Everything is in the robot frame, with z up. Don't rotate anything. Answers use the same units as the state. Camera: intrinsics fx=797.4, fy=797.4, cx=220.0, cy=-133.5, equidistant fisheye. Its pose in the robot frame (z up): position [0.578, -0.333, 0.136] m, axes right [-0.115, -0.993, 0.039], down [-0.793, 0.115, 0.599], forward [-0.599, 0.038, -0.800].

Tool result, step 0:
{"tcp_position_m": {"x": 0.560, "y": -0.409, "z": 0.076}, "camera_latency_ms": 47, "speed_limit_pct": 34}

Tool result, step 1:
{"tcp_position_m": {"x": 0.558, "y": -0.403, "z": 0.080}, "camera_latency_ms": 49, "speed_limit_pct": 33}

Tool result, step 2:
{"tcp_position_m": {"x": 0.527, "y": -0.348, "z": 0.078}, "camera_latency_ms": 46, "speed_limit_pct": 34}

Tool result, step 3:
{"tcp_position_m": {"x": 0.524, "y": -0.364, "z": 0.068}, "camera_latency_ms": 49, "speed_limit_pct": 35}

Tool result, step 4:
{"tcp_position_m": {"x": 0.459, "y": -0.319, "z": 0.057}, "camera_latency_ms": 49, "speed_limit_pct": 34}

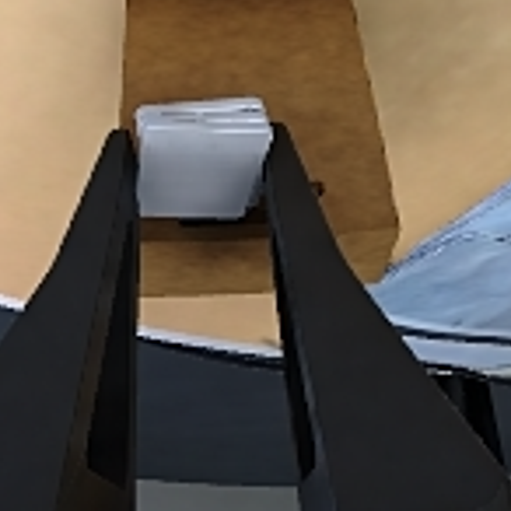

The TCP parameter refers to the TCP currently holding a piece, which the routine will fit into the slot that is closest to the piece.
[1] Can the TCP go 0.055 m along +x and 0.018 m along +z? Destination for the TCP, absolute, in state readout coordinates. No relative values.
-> {"x": 0.514, "y": -0.319, "z": 0.075}

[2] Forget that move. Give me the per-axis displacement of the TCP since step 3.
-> {"x": -0.065, "y": 0.045, "z": -0.011}

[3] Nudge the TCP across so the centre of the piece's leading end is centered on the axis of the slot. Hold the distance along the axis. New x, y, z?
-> {"x": 0.458, "y": -0.328, "z": 0.057}
